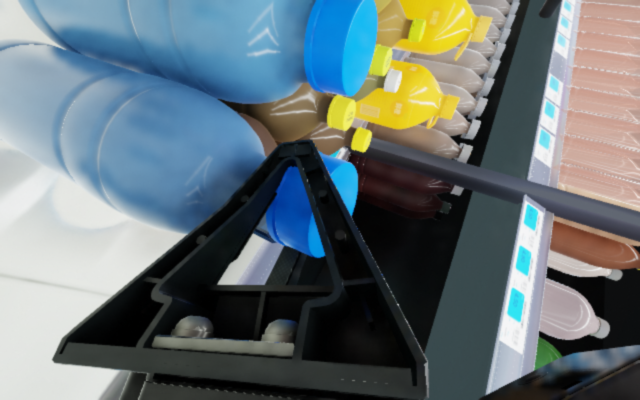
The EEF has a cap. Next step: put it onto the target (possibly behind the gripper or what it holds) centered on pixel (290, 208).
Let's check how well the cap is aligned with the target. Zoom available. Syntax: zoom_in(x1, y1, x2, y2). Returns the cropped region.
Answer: zoom_in(180, 100, 370, 290)
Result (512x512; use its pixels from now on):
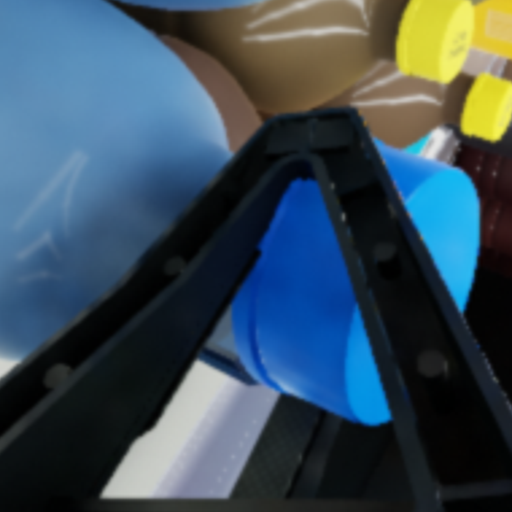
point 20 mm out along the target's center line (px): (398, 335)

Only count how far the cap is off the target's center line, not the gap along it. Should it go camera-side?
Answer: No.

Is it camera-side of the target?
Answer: Yes.

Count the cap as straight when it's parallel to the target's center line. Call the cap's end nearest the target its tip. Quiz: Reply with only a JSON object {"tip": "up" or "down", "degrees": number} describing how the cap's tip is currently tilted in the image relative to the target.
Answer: {"tip": "down", "degrees": 2}

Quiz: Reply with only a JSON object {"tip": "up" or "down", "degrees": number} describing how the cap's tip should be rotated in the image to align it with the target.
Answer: {"tip": "up", "degrees": 2}
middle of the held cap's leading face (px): (323, 263)
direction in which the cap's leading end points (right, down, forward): [-0.84, -0.30, 0.44]
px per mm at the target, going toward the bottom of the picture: 5.7
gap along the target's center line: 5.6 mm

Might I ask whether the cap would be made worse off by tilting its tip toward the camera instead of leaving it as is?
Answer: No

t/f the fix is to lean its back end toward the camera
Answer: false
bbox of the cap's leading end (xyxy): [231, 131, 391, 387]
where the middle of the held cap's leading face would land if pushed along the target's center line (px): (295, 251)
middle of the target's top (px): (298, 291)
